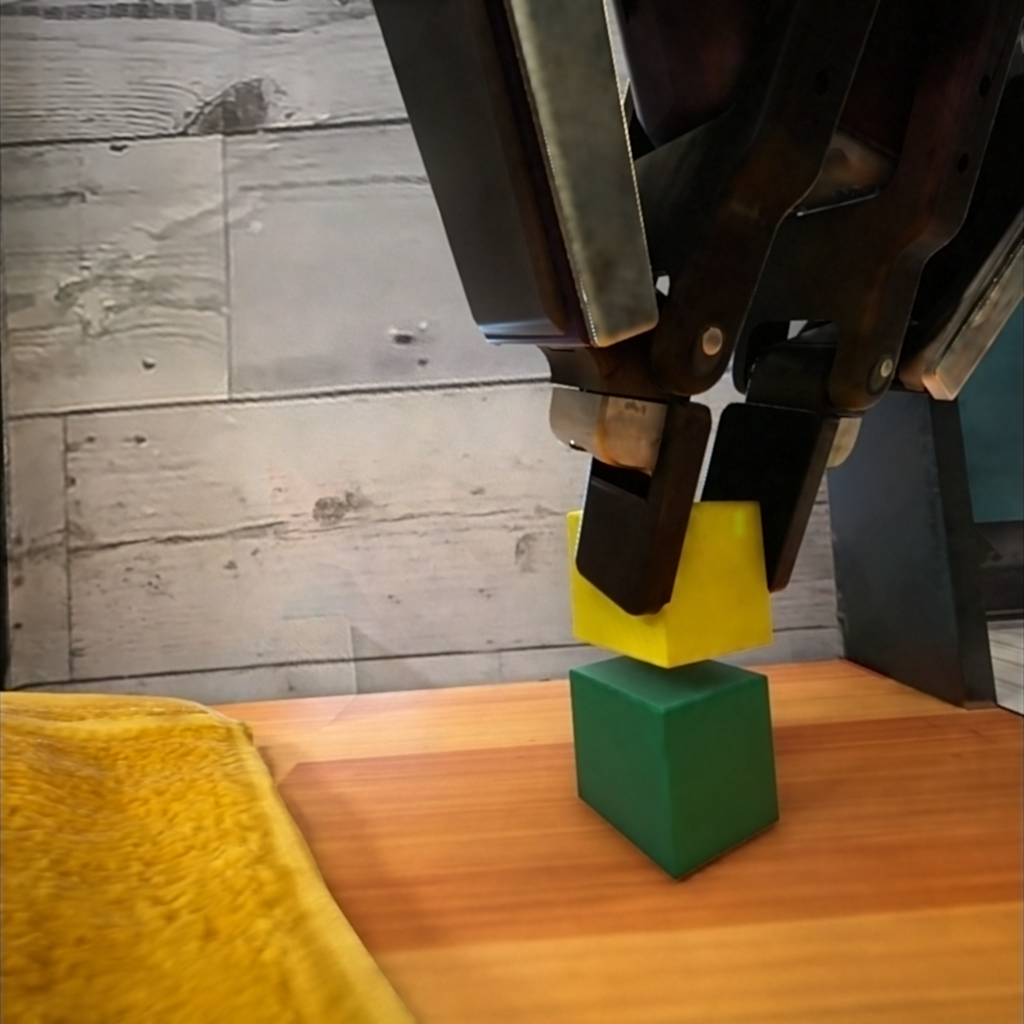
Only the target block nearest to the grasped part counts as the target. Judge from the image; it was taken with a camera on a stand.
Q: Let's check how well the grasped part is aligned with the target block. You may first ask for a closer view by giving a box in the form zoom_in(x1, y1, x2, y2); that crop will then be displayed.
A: zoom_in(460, 450, 890, 880)
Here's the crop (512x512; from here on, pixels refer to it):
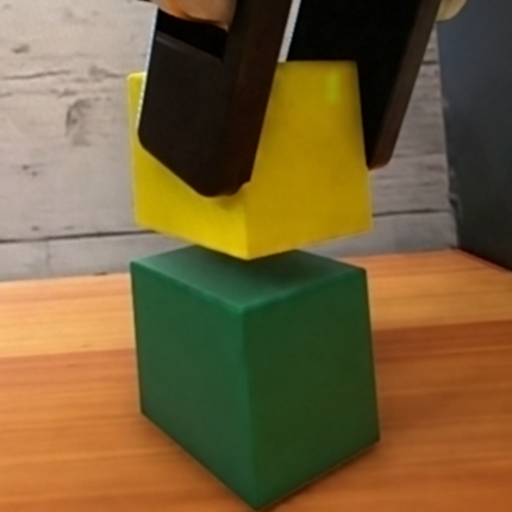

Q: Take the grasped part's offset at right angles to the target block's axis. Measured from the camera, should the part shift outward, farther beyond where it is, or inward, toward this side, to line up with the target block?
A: Inward

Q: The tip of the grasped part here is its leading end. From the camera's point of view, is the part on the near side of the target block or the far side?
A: The far side.

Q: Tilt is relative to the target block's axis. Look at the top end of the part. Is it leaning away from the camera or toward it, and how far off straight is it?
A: Away from the camera, 2 degrees

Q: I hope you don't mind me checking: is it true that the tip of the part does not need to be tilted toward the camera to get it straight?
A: Yes

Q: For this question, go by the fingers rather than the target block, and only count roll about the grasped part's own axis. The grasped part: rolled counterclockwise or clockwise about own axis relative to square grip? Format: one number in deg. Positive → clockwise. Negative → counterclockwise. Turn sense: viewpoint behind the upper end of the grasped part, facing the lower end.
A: -1
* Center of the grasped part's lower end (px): (246, 228)
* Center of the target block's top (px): (240, 263)
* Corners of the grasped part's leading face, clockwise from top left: (134, 225), (246, 206), (374, 231), (246, 261)
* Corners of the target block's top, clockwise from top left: (126, 259), (240, 231), (369, 267), (240, 311)
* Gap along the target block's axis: 6 mm
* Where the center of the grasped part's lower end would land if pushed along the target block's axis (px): (249, 261)
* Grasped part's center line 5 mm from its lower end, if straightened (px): (244, 200)
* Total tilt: 2°
